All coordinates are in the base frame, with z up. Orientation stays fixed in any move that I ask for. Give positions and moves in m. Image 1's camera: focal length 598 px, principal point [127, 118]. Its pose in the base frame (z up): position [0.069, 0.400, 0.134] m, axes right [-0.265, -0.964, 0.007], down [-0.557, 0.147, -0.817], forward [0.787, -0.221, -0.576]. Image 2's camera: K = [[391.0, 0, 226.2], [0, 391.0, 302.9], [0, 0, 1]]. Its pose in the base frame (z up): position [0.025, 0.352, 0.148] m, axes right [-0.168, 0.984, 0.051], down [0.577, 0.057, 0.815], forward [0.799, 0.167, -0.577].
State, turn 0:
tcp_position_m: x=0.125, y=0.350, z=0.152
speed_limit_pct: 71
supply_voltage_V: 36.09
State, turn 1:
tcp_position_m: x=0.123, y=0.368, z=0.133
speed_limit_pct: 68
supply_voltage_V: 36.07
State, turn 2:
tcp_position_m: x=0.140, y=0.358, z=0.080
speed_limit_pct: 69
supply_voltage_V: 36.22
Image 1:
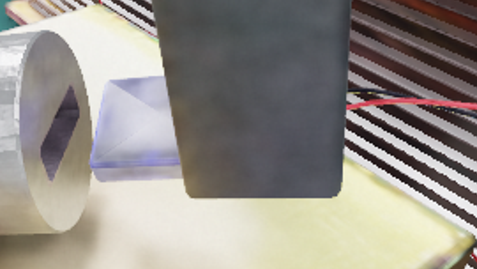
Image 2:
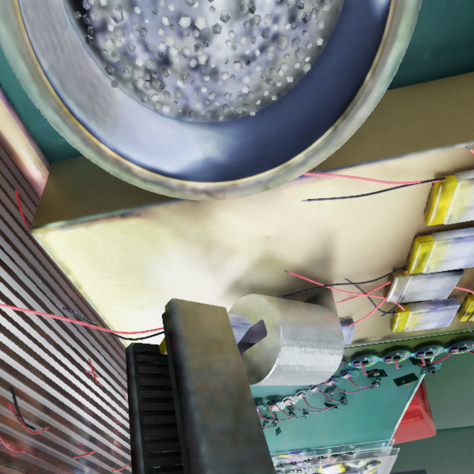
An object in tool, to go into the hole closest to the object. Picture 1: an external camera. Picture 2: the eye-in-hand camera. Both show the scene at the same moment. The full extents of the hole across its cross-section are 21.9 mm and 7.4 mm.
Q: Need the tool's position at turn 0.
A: x=0.125, y=0.350, z=0.152
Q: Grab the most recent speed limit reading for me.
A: 69%
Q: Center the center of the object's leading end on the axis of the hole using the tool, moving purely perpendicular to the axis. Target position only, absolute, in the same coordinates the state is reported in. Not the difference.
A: x=0.142, y=0.357, z=0.079
